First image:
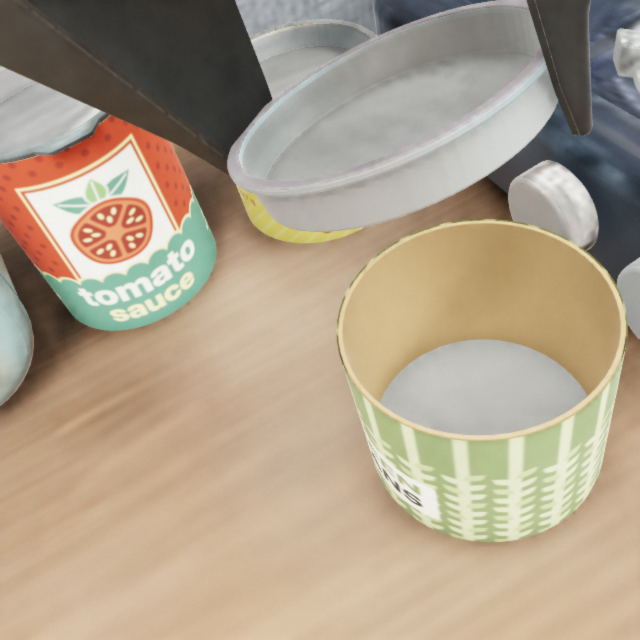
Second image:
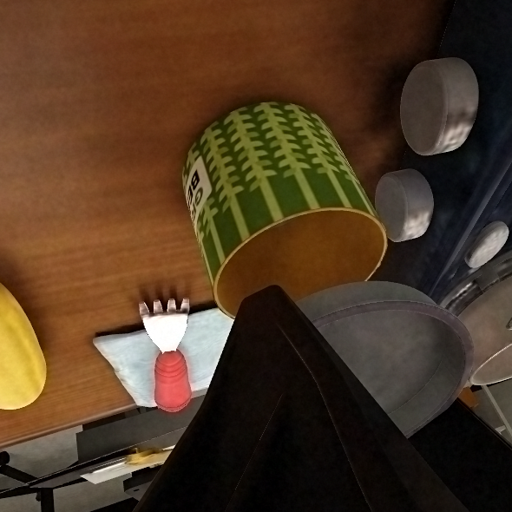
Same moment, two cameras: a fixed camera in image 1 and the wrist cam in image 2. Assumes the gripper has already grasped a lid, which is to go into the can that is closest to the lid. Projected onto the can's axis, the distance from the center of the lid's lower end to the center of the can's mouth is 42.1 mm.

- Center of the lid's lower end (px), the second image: (344, 366)
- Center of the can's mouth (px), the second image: (303, 274)
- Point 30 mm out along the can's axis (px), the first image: (470, 217)
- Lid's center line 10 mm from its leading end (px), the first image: (382, 91)
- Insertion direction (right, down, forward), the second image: [-0.34, -0.82, 0.47]
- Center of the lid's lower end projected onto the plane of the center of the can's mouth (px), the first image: (421, 285)
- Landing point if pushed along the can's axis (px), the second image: (294, 248)
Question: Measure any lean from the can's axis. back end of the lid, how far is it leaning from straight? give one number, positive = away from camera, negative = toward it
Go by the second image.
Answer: -18°
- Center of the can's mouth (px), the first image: (474, 316)
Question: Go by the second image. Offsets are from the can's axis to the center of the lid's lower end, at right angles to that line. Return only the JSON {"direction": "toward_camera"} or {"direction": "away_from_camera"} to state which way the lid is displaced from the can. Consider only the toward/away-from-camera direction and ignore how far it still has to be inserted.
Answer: {"direction": "toward_camera"}
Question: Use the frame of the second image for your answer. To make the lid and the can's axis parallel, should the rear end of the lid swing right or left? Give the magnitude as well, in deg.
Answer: 1° right
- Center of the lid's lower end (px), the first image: (401, 138)
